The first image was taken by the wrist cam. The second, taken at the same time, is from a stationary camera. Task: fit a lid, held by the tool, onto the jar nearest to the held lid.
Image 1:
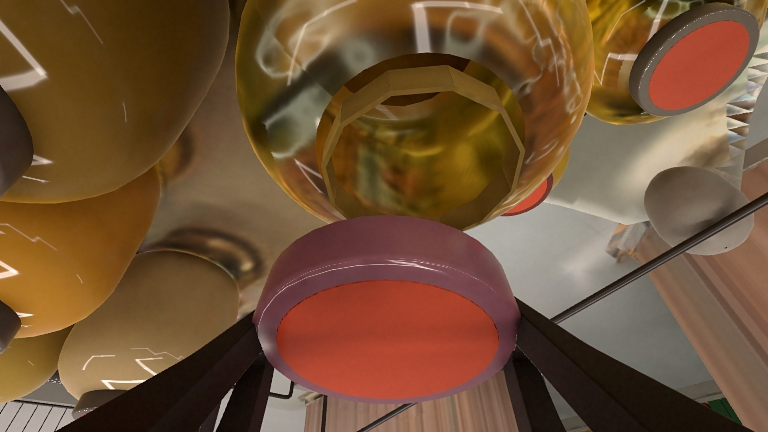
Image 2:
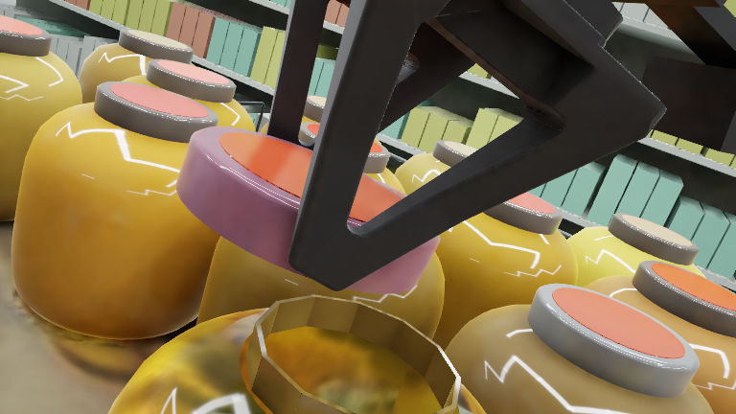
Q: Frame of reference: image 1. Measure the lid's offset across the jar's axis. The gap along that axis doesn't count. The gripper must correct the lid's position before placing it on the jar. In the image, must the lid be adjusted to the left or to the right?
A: To the right

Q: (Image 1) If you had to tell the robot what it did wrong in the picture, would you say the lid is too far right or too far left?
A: I'd say it's too far left.

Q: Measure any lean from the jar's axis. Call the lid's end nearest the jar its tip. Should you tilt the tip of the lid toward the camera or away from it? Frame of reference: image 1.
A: toward

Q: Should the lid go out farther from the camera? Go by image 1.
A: No
